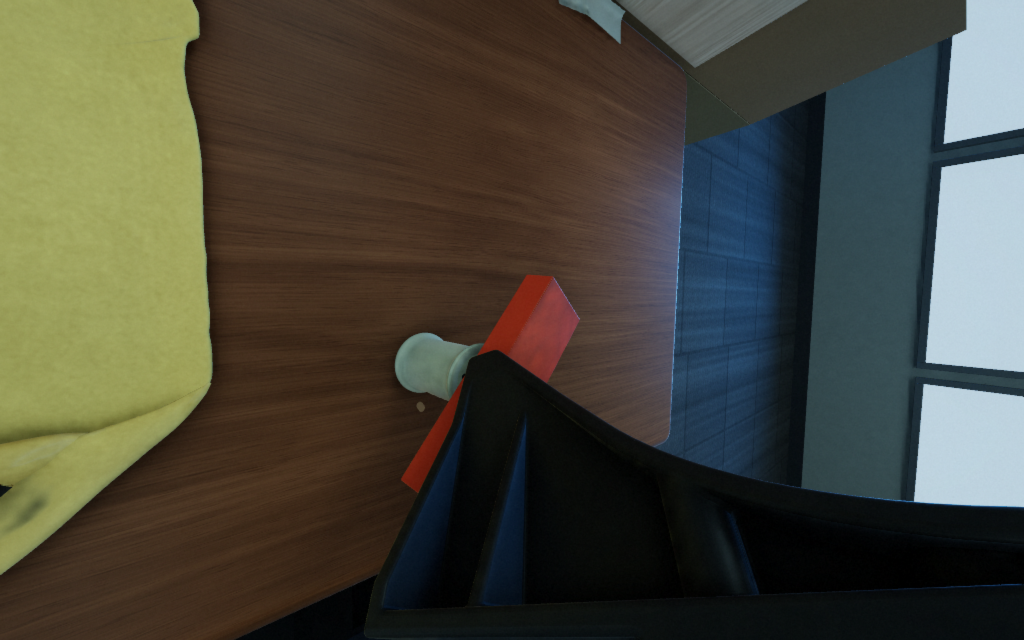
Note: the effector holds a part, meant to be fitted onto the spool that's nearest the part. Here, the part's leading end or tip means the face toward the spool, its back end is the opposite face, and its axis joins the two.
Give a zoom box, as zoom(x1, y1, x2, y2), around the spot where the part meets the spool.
zoom(310, 280, 620, 590)
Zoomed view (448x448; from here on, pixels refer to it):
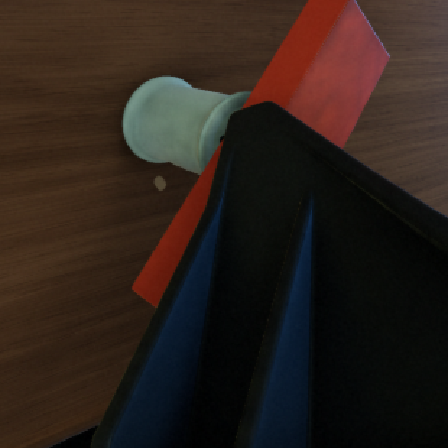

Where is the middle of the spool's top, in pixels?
x=247, y=144

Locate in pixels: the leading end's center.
x=261, y=149

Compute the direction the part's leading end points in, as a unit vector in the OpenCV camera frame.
[-0.74, -0.13, 0.67]

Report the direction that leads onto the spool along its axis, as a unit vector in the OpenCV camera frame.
[-0.64, -0.06, 0.76]

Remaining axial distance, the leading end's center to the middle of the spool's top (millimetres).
7.0 mm

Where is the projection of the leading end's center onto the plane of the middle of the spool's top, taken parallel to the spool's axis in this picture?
x=245, y=144

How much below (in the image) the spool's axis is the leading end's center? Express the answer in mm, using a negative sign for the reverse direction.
+0.1

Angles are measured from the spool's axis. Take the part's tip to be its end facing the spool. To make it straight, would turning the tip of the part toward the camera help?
No

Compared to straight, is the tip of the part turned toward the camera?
Yes

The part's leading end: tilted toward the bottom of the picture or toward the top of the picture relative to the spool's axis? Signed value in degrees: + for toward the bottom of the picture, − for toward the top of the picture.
-1.6

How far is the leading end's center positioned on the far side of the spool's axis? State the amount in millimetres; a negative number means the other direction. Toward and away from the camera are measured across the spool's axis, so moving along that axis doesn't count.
-0.5
